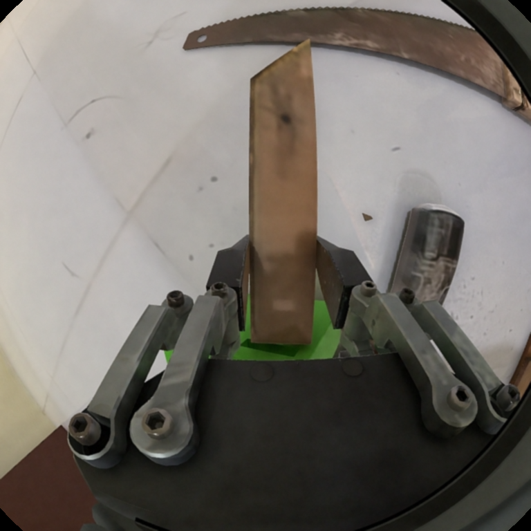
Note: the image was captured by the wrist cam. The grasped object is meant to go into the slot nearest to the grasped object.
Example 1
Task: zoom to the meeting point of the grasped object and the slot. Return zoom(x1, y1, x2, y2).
zoom(80, 160, 400, 480)
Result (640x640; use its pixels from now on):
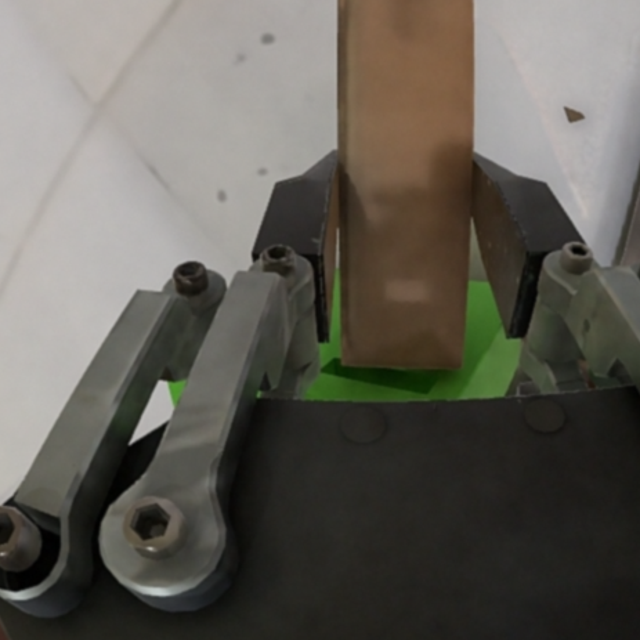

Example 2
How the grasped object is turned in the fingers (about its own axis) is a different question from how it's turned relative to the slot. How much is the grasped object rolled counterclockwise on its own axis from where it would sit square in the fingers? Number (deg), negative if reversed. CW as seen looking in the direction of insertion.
-2

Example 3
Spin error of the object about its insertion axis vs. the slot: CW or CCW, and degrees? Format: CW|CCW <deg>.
CCW 26

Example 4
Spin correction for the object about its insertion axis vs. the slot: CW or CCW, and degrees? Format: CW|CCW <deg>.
CW 26

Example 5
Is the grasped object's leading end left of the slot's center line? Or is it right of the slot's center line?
Right

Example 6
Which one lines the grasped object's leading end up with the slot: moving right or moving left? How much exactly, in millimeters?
Left, 7 mm

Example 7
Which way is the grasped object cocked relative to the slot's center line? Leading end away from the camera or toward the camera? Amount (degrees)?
Toward, 1 degree

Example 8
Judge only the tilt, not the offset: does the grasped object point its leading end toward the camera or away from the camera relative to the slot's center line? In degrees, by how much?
Toward, 1 degree

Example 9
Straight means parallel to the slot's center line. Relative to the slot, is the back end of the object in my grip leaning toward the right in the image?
Yes
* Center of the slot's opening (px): (377, 375)
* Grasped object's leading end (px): (401, 363)
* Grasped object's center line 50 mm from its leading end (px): (405, 188)
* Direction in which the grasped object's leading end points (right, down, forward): [0.00, 0.98, 0.18]
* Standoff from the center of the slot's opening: 4 mm
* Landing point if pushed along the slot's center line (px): (402, 374)
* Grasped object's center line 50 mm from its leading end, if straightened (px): (393, 189)
